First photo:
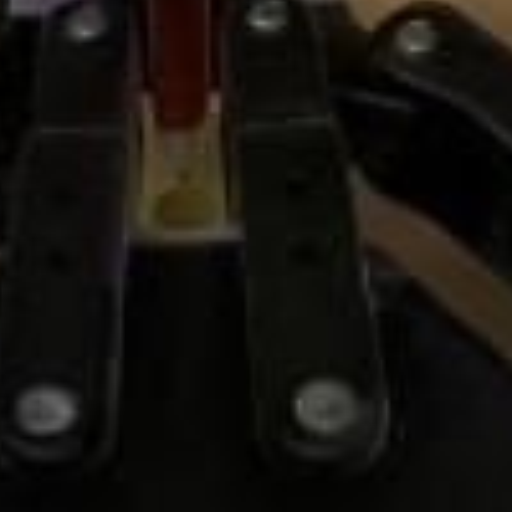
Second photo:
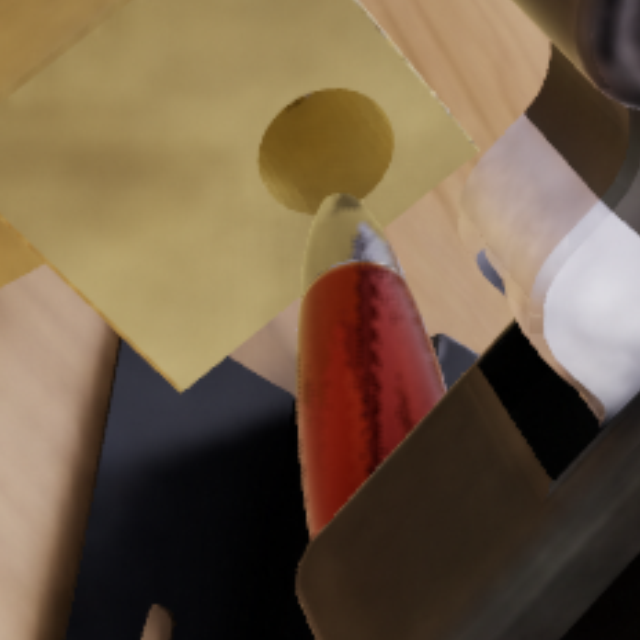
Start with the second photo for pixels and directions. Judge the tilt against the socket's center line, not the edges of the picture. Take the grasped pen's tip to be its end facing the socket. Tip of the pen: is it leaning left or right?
Right.
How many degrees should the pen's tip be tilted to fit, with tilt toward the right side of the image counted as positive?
-11°
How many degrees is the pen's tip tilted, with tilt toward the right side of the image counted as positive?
11°
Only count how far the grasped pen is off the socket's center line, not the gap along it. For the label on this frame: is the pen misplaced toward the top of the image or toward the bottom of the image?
Bottom
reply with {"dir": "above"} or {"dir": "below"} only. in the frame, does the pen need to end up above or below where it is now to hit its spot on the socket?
{"dir": "above"}
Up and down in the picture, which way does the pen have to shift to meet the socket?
Up
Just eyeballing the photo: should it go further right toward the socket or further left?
It should go further right.
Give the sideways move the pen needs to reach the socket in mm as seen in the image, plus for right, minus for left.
+1.4 mm
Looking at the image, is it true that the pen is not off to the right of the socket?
Yes
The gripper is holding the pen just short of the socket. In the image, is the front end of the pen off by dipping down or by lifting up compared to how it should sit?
up
